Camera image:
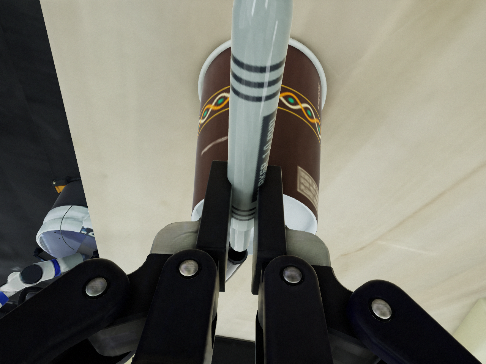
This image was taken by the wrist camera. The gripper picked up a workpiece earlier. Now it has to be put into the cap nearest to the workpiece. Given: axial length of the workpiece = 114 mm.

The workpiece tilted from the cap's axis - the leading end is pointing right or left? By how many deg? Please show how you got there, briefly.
Leading end at [239, 242]
50 mm back along its center line: [245, 184]
If it were straight, that would be at [282, 179]
The difference has a component of 36.2 px left
At about 2.81 px/mm, that's 36.2 / 2.81 = 12.9 mm
Its rear end leans asin(12.9 / 50) = 15° that way, so its leading end points right
So: right, 15°

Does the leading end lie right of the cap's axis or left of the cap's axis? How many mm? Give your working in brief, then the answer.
Leading end at [239, 242], cap at [236, 251]
Gap along the axis ≈ 12.8 mm
Pushed straight in, it lands at [232, 253]
Its miss has a component of 3.8 px left
Scale that way ≈ 1.91 px/mm
Offset = 3.8 / 1.91 = 2.0 mm
So: left, 2.0 mm

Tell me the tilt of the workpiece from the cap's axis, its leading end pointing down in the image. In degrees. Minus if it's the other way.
-4

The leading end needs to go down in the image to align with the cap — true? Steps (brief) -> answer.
Leading end at [239, 242], cap at [236, 251]
Gap along the axis ≈ 12.8 mm
Pushed straight in, it lands at [232, 253]
Its miss has a component of 2.6 px down in the image
Scale that way ≈ 1.84 px/mm
Offset = 2.6 / 1.84 = 1.4 mm
So: no
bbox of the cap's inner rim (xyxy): [226, 242, 245, 261]
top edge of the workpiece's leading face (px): [239, 233]
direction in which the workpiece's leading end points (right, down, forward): [-0.05, 0.56, 0.83]
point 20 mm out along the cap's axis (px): [248, 233]
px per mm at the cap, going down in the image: 1.8
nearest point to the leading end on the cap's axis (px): [243, 240]
